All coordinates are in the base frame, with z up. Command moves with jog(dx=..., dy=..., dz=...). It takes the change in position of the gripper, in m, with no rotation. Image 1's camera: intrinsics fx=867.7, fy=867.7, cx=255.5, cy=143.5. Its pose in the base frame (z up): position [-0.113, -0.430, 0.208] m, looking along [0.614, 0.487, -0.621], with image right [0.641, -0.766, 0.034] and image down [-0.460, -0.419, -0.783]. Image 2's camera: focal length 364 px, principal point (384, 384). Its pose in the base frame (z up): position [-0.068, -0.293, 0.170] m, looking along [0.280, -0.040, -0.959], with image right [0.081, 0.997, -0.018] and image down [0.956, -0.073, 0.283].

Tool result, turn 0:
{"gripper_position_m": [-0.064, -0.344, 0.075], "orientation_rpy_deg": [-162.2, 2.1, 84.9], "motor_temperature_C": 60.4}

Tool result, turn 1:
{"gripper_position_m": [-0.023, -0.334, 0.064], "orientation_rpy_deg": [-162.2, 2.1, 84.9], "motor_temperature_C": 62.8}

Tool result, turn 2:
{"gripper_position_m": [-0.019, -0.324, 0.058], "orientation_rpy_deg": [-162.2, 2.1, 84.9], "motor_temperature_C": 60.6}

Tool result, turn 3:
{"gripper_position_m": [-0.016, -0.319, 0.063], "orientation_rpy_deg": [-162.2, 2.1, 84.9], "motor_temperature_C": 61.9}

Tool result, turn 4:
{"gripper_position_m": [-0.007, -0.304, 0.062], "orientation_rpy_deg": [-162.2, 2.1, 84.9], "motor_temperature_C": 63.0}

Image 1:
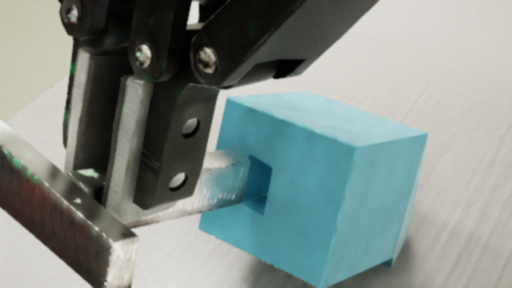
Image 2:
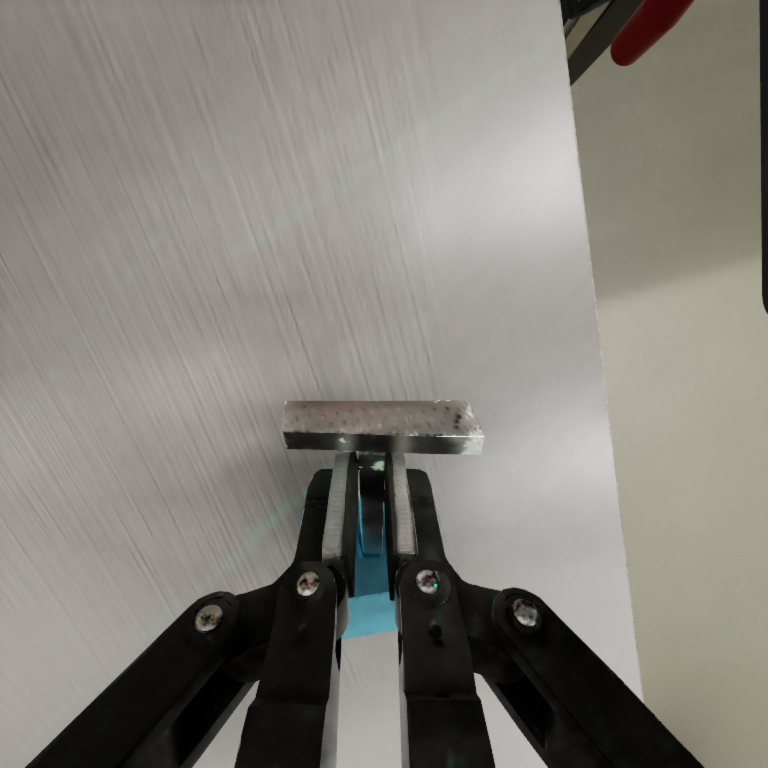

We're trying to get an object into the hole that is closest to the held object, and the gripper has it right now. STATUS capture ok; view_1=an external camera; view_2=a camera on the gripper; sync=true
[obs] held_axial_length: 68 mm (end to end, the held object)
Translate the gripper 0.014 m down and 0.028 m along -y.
jog(dx=0.000, dy=-0.028, dz=-0.014)
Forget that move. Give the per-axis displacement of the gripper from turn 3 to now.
[0.009, 0.015, -0.001]
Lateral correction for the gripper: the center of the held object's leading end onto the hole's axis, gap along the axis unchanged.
jog(dx=-0.001, dy=-0.003, dz=-0.003)
